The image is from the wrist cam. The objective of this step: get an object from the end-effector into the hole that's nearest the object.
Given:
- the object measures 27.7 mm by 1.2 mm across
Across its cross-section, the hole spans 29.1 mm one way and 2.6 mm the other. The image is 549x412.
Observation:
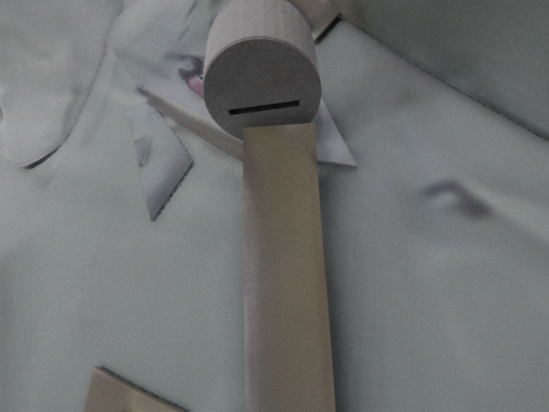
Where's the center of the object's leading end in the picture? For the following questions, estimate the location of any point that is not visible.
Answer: (278, 125)
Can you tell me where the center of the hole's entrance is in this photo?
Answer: (263, 108)
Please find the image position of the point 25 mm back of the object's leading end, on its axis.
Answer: (281, 188)
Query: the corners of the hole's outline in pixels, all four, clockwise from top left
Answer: (227, 110), (299, 100), (299, 105), (230, 115)
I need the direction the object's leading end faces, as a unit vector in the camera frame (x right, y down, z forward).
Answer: [-0.04, -0.98, 0.17]
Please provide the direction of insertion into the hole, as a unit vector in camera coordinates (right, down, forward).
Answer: [-0.04, -0.95, 0.30]
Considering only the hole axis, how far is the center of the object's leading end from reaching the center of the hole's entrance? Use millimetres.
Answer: 10 mm
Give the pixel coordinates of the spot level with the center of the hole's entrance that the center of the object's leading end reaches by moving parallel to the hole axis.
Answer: (277, 105)
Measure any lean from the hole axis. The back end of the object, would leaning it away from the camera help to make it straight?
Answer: No
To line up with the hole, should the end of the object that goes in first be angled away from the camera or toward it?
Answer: away
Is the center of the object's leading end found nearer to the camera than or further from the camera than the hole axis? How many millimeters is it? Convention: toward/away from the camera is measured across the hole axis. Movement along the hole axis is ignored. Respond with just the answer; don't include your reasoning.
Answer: nearer, 1 mm
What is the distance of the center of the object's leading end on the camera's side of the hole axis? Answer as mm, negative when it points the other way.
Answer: 1
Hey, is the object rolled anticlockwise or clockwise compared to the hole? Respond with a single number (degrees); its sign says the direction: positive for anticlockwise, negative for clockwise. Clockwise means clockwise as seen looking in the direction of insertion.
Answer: -0.4
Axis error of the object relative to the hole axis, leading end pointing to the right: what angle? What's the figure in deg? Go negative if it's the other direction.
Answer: 0.0
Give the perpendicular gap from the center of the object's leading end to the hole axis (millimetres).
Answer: 6 mm
